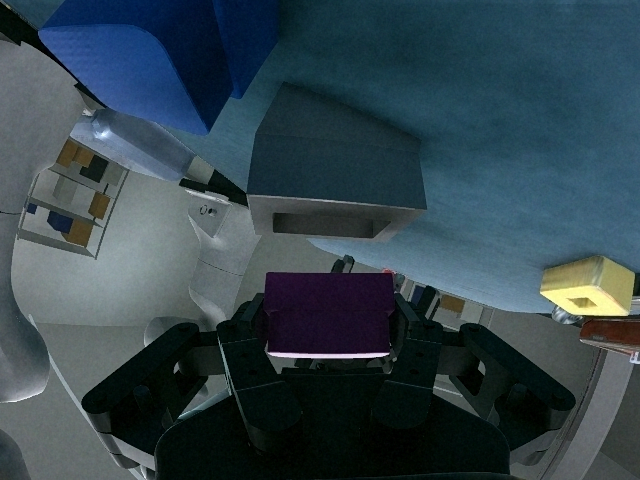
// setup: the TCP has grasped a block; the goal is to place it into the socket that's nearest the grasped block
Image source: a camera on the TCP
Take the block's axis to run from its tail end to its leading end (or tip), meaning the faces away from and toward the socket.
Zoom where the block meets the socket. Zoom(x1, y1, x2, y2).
zoom(210, 170, 430, 390)
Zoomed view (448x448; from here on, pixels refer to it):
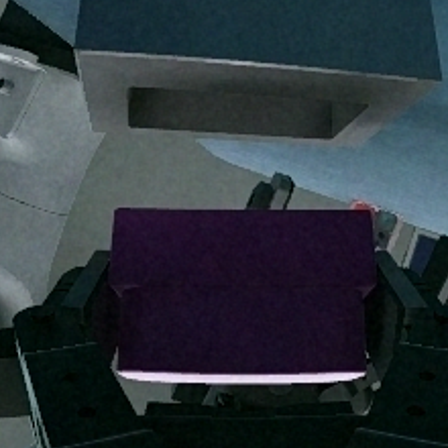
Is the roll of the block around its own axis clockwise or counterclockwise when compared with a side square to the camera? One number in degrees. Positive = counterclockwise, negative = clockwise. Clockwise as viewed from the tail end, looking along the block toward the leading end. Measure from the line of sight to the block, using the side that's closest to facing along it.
-1.2
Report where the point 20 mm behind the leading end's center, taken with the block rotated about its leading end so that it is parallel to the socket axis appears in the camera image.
(241, 307)
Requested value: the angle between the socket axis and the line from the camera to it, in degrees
70.2
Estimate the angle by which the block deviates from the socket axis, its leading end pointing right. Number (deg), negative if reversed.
-0.3
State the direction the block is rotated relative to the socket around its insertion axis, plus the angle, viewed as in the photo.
counterclockwise, 9.6°
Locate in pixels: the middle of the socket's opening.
(242, 116)
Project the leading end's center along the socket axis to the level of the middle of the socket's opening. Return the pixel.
(242, 114)
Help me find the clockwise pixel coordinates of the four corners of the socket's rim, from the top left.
(127, 86), (371, 104), (331, 140), (127, 127)
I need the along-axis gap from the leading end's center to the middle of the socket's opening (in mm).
32.4
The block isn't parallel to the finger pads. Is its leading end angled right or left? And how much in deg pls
0.1° right
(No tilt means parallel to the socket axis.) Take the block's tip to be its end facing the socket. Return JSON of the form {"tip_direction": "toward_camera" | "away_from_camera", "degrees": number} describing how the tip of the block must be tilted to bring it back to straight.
{"tip_direction": "toward_camera", "degrees": 11.3}
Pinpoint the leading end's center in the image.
(242, 230)
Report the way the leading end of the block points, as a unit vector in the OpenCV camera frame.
[0.01, -0.88, 0.48]
